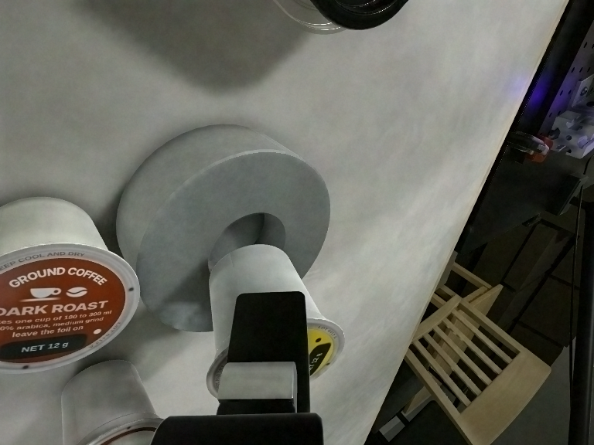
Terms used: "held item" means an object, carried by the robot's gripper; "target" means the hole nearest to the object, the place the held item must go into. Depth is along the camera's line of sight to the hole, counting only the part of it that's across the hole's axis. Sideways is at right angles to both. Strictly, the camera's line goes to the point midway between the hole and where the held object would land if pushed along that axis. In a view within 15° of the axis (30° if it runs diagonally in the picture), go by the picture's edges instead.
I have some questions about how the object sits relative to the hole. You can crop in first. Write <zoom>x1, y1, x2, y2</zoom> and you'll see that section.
<zoom>160, 170, 330, 340</zoom>
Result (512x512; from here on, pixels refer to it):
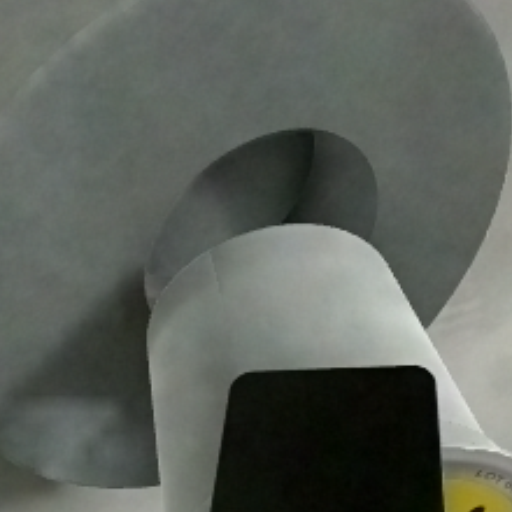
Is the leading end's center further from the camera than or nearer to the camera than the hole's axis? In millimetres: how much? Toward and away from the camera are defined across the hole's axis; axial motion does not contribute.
2 mm further
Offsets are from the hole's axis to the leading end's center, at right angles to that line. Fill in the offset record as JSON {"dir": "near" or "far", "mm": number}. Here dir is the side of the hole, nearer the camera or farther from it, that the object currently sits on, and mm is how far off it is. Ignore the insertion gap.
{"dir": "far", "mm": 2}
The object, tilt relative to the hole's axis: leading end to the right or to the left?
right
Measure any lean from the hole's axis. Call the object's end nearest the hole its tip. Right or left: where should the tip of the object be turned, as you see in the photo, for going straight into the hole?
left
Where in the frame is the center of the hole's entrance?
x=269, y=243
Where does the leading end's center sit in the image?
x=272, y=314
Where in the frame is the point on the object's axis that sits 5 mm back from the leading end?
x=280, y=338
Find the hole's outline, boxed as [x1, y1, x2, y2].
[144, 128, 378, 349]
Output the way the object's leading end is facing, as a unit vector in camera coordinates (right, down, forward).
[-0.33, -0.61, 0.72]
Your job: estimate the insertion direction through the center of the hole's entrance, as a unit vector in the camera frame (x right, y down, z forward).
[-0.57, -0.49, 0.65]
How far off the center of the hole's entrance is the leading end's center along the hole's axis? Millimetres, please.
10 mm
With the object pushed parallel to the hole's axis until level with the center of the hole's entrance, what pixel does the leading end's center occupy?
x=241, y=276
